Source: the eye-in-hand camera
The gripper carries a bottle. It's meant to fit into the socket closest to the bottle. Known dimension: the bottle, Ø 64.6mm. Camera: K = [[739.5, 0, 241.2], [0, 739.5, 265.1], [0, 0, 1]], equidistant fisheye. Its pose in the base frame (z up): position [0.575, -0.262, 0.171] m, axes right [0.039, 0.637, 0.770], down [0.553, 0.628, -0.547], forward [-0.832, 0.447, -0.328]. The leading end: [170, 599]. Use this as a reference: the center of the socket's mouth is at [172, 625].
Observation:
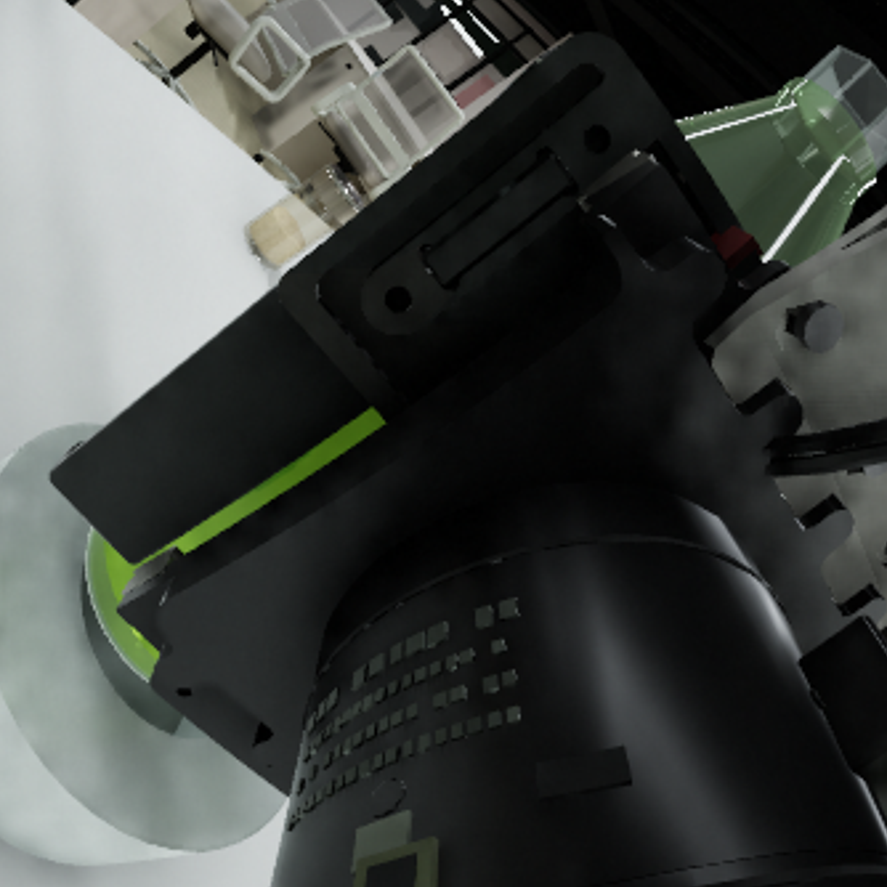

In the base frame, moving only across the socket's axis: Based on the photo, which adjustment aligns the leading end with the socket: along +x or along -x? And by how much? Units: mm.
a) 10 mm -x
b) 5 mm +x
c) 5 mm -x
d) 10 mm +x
b

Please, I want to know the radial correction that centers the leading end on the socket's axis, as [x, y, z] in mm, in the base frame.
[4.8, 4.8, 0.0]

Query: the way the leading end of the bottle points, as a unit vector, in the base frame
[0.02, 0.07, -1.00]

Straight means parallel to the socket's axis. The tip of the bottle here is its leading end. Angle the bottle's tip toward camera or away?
toward

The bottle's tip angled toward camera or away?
away

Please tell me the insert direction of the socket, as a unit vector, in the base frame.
[0.00, 0.00, -1.00]

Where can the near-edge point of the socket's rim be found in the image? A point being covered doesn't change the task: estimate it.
[95, 658]

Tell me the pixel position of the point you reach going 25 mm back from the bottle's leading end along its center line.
[237, 562]

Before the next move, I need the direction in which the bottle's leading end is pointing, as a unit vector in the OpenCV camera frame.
[-0.72, 0.60, 0.34]

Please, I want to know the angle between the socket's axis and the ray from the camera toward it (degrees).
52

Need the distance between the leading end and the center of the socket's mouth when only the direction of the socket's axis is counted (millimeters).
4

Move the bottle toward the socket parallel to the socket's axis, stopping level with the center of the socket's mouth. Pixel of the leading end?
[160, 604]
